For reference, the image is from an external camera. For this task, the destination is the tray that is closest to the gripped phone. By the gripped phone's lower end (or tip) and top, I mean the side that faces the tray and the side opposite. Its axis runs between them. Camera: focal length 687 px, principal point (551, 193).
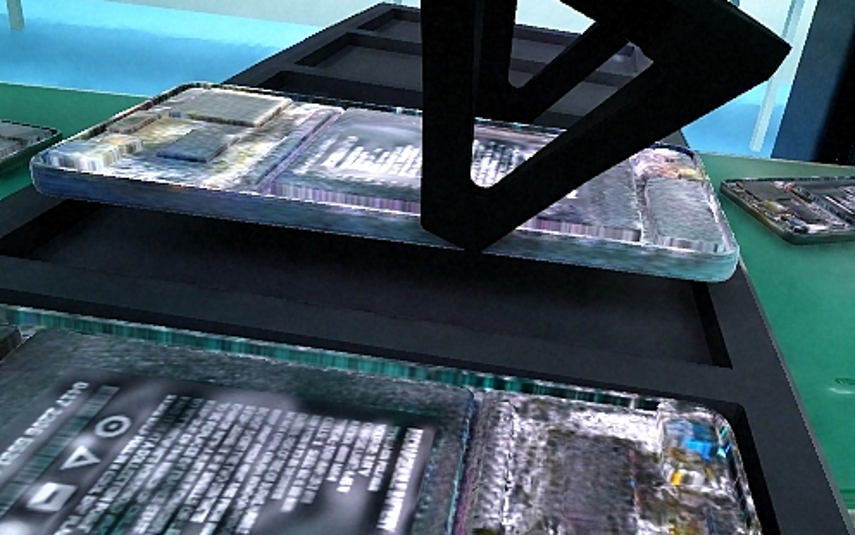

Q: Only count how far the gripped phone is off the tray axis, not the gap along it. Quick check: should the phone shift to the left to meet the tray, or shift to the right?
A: It should shift to the left.
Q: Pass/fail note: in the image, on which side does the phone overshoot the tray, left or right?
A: Right
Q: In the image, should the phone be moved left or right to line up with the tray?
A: Left
